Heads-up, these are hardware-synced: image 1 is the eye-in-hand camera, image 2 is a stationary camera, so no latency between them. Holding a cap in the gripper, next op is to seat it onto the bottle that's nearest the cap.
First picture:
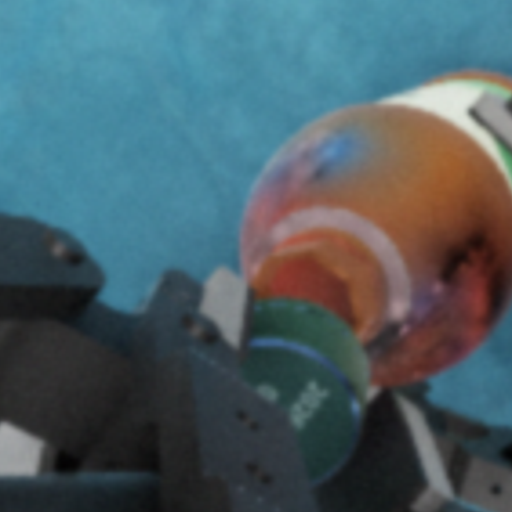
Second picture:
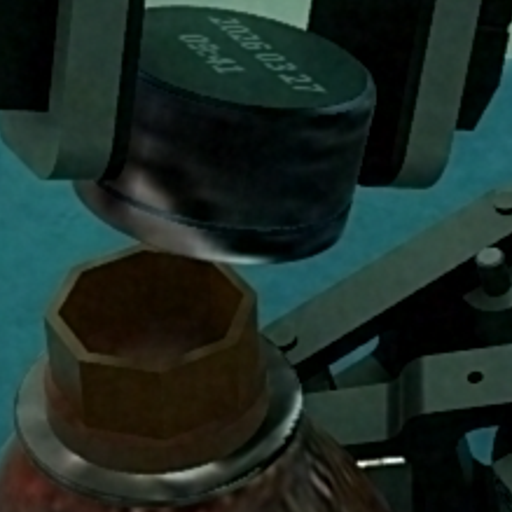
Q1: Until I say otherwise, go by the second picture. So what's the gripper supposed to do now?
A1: Tilt the cap's back end 12 degrees to the left and 7 degrees nearer to the camera, pivoting on its leading end. Shift the cap 6.8 mm to the left and 2.0 mm further from the camera. Then slide it straight on.
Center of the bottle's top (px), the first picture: (302, 310)
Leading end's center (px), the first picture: (284, 373)
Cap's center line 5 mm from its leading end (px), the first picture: (280, 387)
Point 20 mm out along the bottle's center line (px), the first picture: (262, 344)
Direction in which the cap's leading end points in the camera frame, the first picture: [0.17, -0.30, 0.94]
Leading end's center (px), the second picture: (209, 195)
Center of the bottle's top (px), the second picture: (150, 302)
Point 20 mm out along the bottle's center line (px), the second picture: (140, 145)
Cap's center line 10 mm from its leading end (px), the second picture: (227, 106)
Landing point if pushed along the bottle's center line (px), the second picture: (212, 311)
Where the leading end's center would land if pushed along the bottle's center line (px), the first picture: (312, 346)
